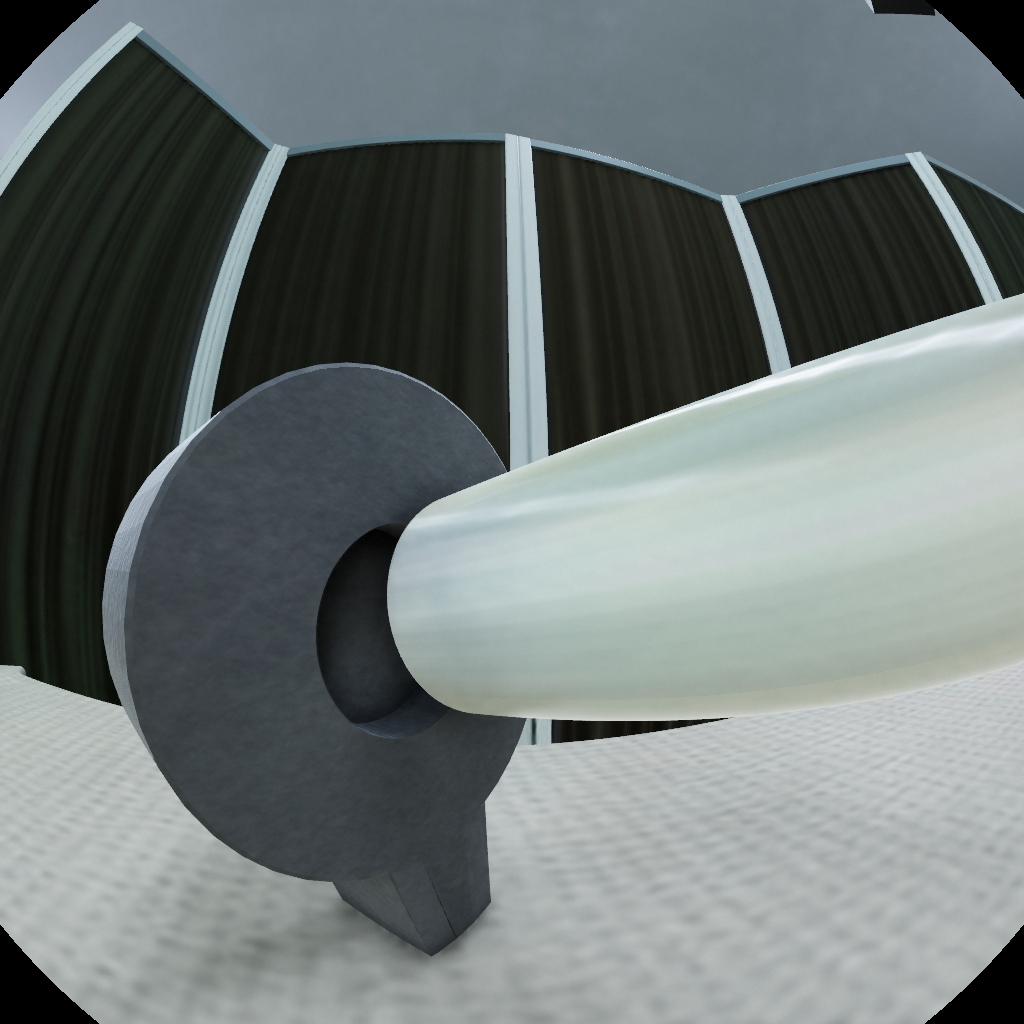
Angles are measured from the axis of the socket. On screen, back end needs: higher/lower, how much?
Lower, 7°
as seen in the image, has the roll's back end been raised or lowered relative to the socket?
it's been raised.
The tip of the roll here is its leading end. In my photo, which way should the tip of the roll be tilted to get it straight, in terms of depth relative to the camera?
Toward the camera
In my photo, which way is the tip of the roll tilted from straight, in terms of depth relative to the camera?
Away from the camera
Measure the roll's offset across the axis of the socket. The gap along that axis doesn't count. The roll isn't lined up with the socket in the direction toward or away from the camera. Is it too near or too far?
Too far
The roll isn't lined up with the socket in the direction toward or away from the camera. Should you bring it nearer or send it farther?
Nearer
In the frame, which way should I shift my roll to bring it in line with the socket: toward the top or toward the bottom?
bottom
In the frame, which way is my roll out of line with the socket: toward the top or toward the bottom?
top
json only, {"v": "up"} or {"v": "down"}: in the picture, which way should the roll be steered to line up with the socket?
{"v": "down"}
